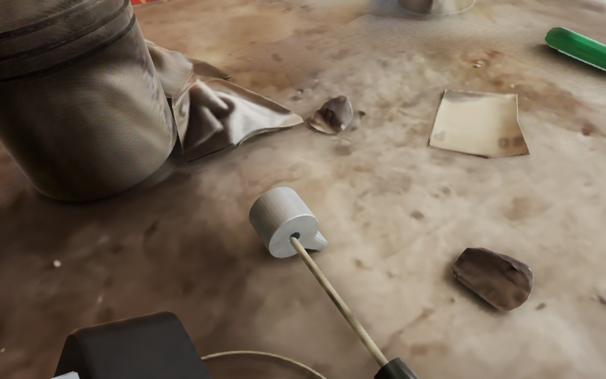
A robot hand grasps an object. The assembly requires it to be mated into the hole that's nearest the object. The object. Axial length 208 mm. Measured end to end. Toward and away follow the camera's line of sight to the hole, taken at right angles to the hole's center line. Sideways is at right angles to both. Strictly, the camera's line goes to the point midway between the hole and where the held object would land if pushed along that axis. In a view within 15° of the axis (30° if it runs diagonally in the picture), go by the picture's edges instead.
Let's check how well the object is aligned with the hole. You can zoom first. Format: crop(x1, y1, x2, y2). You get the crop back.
crop(230, 180, 330, 280)
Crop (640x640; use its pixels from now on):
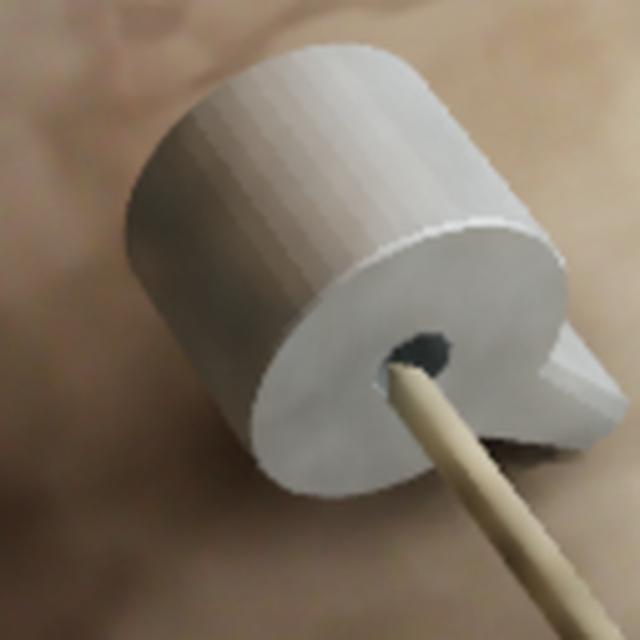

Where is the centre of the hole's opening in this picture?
(413, 365)

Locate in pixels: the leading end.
(389, 363)

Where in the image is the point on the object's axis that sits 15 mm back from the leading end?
(482, 489)

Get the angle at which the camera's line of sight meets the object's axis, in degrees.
55 deg

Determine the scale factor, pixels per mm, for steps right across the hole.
11.9

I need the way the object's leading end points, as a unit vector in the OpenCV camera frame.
[-0.51, -0.59, 0.63]

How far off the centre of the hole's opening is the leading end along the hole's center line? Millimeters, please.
2.8 mm

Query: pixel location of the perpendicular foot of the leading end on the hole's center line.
(429, 387)

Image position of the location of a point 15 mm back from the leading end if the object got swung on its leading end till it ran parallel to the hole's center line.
(480, 491)

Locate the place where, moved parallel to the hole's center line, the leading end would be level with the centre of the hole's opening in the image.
(372, 340)

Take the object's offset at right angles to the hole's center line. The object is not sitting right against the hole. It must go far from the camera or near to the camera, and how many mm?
Far from the camera, by 6.5 mm.

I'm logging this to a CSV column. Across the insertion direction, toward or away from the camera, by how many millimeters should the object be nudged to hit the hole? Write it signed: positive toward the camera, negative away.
-6.5

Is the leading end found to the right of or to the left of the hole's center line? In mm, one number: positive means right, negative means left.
-1.6
